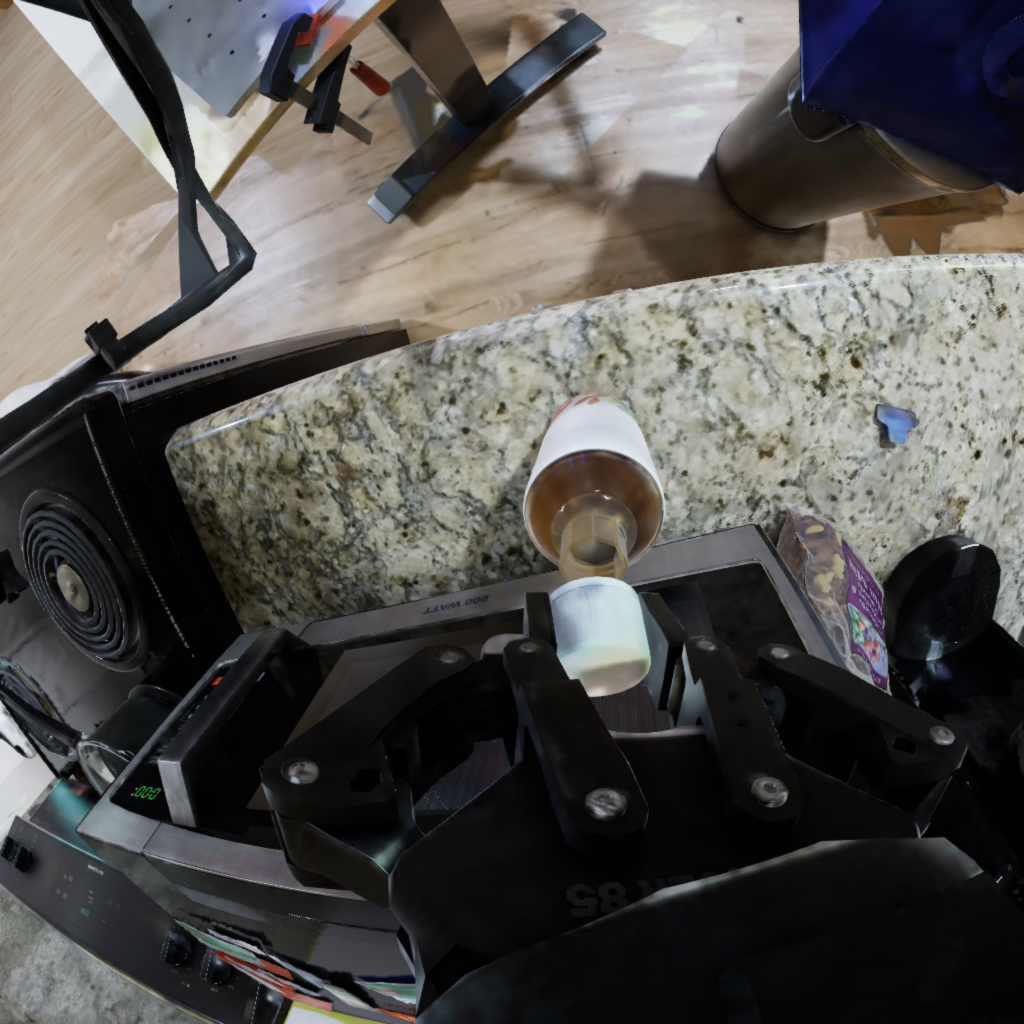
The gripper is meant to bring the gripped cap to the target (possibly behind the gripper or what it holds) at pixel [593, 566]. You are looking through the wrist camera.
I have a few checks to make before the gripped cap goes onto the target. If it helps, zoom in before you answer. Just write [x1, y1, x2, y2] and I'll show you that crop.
[510, 480, 720, 690]
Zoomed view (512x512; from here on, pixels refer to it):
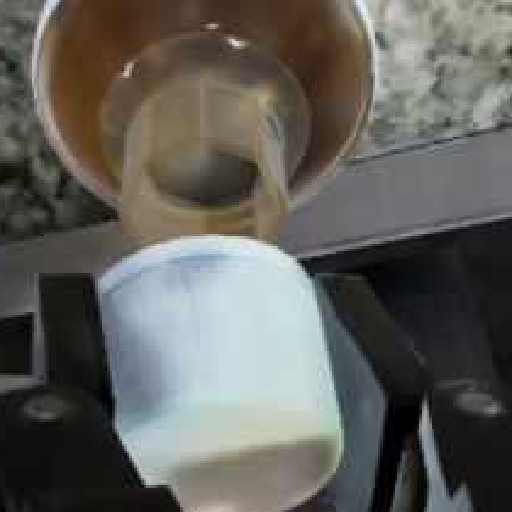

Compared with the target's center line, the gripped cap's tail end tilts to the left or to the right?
Right

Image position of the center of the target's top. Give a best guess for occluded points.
[203, 211]

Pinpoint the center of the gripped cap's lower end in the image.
[200, 312]

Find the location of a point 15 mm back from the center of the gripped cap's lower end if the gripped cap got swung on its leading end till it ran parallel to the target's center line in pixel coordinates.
[199, 380]

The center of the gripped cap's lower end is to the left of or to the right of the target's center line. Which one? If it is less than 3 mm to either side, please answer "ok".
ok

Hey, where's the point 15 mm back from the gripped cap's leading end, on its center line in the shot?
[210, 408]

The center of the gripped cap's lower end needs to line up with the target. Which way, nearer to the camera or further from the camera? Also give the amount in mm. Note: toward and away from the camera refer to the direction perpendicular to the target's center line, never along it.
0.3 mm further

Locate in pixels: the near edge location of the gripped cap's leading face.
[204, 234]

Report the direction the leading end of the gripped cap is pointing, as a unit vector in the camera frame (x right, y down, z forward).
[0.01, -0.66, 0.75]

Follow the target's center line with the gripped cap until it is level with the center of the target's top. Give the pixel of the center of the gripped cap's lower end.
[200, 209]

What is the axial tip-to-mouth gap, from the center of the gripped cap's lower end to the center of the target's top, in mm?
27.9

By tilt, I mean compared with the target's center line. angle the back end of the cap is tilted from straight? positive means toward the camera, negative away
-19°

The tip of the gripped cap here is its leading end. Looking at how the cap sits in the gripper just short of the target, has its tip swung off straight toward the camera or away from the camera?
Its tip has swung 19° toward the camera.

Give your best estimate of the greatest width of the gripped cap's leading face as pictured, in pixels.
232

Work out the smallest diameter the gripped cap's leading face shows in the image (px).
144
